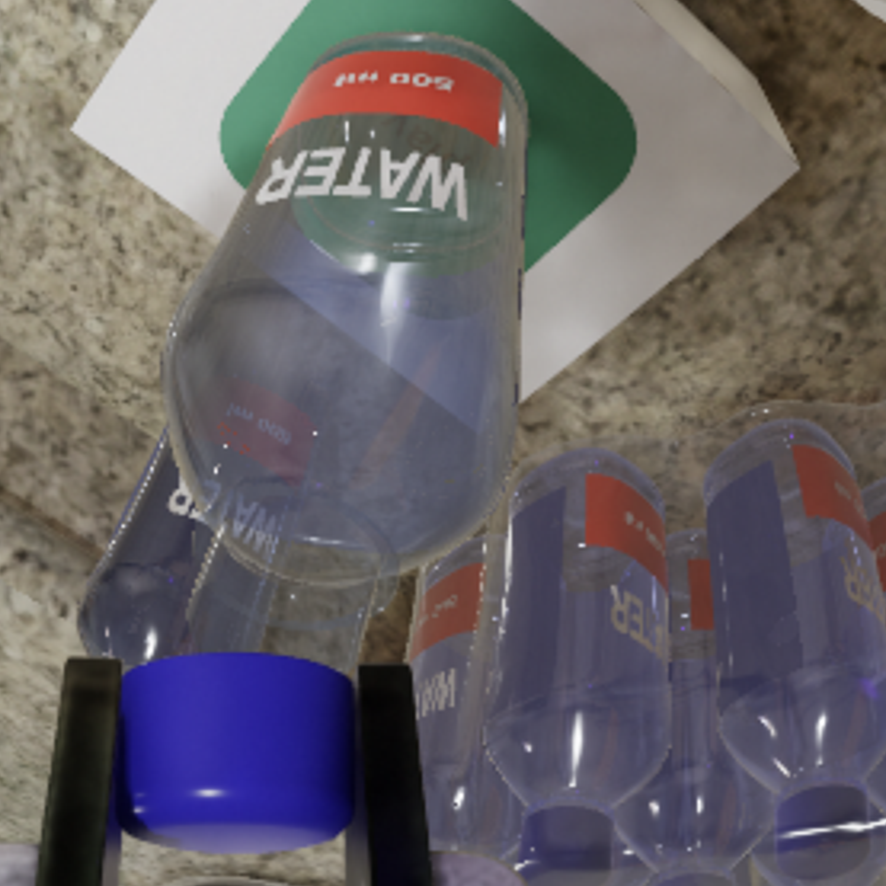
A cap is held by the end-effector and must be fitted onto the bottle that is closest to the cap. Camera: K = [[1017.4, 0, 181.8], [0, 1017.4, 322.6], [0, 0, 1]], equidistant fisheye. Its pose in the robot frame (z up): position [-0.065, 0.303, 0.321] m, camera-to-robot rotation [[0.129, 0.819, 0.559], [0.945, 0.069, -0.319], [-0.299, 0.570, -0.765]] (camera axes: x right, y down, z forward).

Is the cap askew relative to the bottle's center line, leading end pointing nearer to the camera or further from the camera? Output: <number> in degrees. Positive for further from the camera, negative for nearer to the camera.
-13

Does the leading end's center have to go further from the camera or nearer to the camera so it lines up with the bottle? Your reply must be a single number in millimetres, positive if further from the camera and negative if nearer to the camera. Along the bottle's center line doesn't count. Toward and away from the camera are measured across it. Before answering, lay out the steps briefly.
Leading end at [235, 691], bottle at [269, 636]
Gap along the axis ≈ 12.7 mm
Pushed straight on, it lands at [259, 617]
Its miss has a component of 15.0 px nearer to the camera
Scale that way ≈ 4.17 px/mm
Offset = 15.0 / 4.17 = 3.6 mm
Final answer: 3.6

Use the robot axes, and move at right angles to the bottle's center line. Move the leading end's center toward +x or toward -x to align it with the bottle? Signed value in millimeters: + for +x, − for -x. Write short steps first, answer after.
Move to the right ≈ 2.1 mm, along [0.26, 0.97, 0.00]
Move further from the camera ≈ 3.6 mm, along [0.97, -0.26, 0.00]
x: 2.1 × 0.26 + 3.6 × 0.97 = 4.0 mm
Final answer: 4.0

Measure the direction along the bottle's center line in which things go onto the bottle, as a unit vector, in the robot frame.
[0.00, 0.00, -1.00]

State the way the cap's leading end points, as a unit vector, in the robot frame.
[-0.28, -0.22, -0.93]

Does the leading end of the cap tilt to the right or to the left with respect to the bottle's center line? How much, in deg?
16° left
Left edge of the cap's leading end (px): [115, 685]
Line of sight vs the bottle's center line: 55°
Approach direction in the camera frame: [0.30, -0.57, 0.77]
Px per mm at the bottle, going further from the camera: 4.1
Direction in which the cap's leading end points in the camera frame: [0.04, -0.78, 0.62]
